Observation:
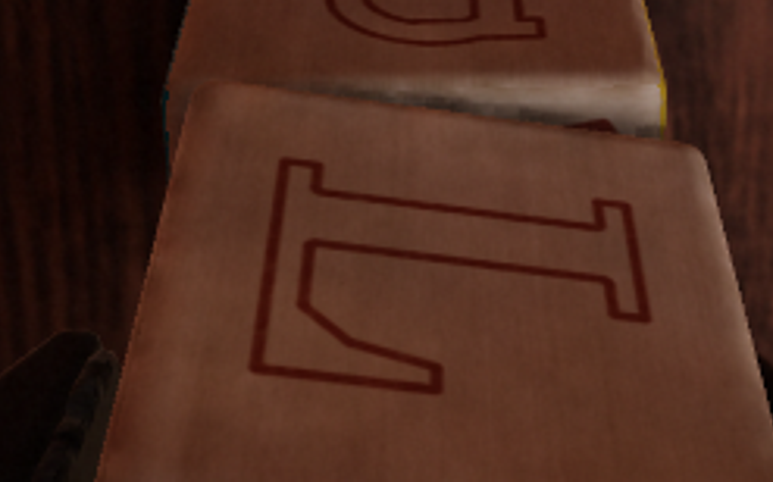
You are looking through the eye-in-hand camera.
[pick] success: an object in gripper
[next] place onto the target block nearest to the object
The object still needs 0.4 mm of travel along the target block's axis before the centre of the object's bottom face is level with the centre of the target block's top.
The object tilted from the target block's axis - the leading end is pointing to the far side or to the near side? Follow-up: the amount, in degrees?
2° to the near side
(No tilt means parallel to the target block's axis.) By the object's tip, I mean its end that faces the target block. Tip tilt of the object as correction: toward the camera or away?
As correction, the tip should be tilted 2° away from the camera.
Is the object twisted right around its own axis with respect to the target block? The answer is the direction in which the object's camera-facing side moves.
Yes
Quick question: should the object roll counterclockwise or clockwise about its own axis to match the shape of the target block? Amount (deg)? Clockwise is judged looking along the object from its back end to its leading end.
10° counterclockwise
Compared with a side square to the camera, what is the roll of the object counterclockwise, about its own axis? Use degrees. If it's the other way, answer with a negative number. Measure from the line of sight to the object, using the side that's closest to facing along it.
-8
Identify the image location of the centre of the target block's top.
(417,299)
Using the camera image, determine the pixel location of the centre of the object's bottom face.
(413,306)
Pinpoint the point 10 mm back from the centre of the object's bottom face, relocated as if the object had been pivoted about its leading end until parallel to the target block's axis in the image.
(411,430)
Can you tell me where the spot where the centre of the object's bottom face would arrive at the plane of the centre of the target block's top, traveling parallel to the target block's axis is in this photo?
(413,301)
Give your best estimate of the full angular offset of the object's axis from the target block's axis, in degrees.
2
